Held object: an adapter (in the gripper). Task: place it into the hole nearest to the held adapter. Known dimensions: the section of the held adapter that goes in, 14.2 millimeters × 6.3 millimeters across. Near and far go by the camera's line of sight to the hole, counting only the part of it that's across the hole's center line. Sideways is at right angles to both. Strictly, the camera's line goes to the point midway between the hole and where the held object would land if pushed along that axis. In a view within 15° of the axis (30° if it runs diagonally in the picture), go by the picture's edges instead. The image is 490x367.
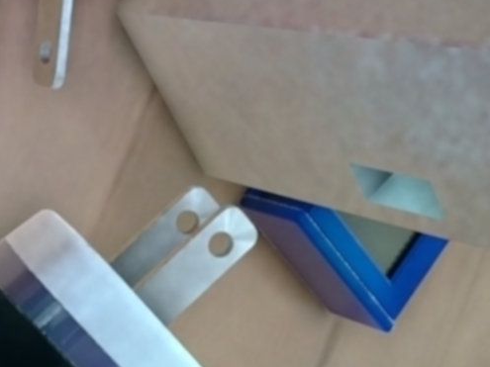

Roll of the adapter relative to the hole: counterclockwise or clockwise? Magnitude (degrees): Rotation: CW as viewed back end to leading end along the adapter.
11 deg counterclockwise
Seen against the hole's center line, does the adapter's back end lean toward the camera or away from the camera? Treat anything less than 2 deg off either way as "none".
away
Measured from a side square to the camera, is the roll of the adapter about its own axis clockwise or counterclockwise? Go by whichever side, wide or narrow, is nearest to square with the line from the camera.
clockwise
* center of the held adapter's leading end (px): [228, 207]
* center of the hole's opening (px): [396, 191]
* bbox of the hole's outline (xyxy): [349, 162, 446, 220]
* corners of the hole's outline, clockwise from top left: [349, 162], [429, 180], [446, 220], [366, 200]
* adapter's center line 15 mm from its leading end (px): [142, 286]
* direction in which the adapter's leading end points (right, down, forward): [0.73, -0.67, 0.12]
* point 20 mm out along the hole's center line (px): [300, 289]
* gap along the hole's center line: 19 mm
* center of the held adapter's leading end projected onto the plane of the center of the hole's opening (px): [323, 116]
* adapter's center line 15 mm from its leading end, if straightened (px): [147, 284]
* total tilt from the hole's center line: 16 deg
